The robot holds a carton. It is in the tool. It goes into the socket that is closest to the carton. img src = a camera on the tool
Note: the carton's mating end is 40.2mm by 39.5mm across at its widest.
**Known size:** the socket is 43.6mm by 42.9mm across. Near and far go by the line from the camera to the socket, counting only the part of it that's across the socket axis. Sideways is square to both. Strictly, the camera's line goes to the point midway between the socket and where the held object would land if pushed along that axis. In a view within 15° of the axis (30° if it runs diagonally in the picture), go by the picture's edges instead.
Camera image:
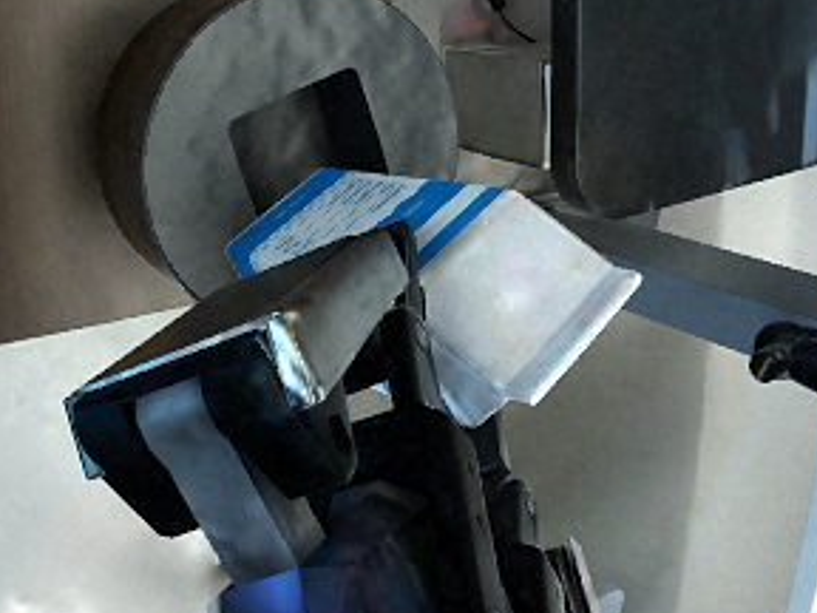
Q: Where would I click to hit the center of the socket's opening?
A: [315, 161]
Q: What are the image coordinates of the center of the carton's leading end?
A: [305, 258]
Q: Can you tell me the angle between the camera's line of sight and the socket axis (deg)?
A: 30°
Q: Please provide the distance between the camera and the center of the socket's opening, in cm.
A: 26.5 cm
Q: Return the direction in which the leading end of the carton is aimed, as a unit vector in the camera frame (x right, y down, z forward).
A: [-0.60, -0.05, 0.80]
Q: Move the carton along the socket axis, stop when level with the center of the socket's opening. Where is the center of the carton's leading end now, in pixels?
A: [299, 255]
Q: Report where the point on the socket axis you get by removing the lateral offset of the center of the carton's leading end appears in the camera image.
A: [322, 164]
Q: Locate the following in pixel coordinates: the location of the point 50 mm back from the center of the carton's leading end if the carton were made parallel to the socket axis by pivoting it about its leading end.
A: [404, 309]
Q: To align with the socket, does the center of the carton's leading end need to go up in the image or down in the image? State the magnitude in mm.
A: Up, 26 mm
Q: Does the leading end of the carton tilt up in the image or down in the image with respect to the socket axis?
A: Down
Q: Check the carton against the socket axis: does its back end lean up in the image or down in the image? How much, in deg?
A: Up, 6°
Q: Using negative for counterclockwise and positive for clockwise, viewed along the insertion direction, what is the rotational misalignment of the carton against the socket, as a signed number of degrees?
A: -10°
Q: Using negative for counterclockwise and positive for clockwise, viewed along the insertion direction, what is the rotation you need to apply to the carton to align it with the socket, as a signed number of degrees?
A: +10°
